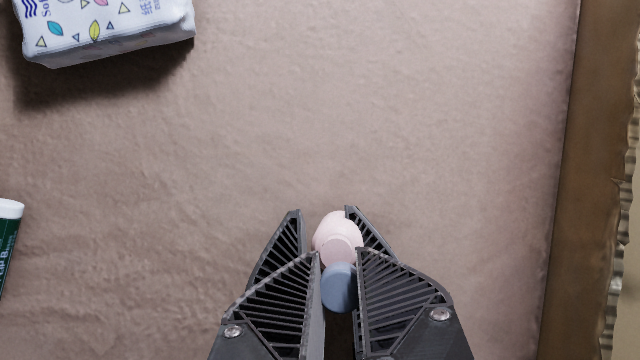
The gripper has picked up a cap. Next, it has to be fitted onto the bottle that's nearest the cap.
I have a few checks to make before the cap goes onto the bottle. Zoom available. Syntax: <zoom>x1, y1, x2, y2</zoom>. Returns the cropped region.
<zoom>260, 190, 410, 340</zoom>
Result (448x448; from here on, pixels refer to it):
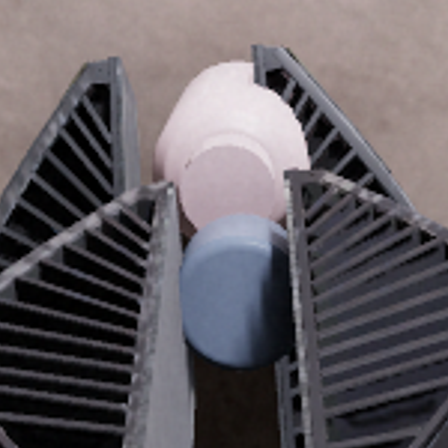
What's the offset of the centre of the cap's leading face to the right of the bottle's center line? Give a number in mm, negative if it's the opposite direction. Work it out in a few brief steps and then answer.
Leading end at (242,275), bottle at (227,192)
Gap along the axis ≈ 1.0 mm
Pushed straight on, it lands at (242,273)
Its miss has a component of 15.2 px right
Scale that way ≈ 8.32 px/mm
Offset = 15.2 / 8.32 = 1.8 mm
Final answer: 1.8
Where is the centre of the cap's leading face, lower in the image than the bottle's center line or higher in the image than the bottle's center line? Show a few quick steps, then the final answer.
Leading end at (242,275), bottle at (227,192)
Gap along the axis ≈ 1.0 mm
Pushed straight on, it lands at (242,273)
Its miss has a component of 80.8 px toward the bottom of the picture
Scale that way ≈ 8.28 px/mm
Offset = 80.8 / 8.28 = 9.8 mm
Final answer: lower
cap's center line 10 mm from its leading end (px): (240,294)
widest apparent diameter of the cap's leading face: 127 px
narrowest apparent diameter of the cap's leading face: 124 px
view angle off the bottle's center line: 10°
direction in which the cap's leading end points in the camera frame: [0.07, -0.02, 1.00]
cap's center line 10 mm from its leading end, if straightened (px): (241,294)
